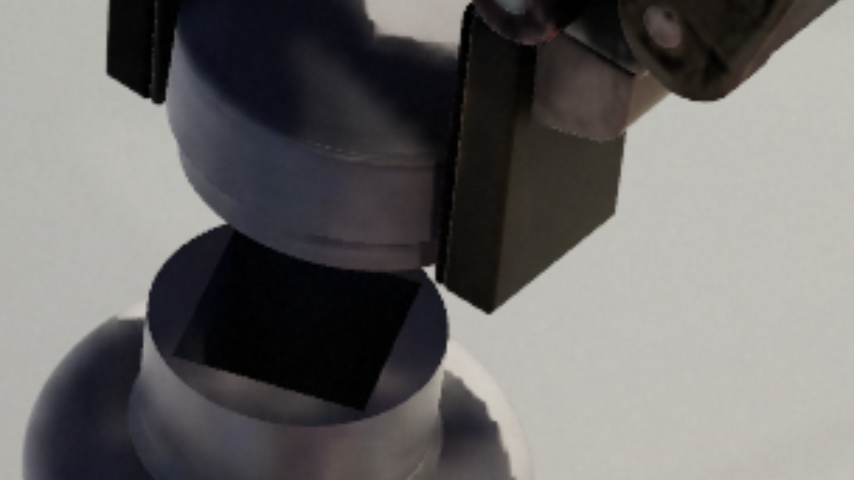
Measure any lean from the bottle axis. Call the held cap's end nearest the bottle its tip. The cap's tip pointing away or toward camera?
toward
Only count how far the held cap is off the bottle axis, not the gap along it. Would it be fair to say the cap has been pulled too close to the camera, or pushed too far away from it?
pushed
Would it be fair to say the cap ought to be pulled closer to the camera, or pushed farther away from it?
pulled
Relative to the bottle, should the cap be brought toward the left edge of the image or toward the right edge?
It should be brought toward the left edge.
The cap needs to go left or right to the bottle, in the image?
Left
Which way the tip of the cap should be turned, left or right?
It should be turned to the right.
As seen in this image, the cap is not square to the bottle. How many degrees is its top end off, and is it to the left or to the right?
2 degrees, to the right
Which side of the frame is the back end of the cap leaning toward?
Right
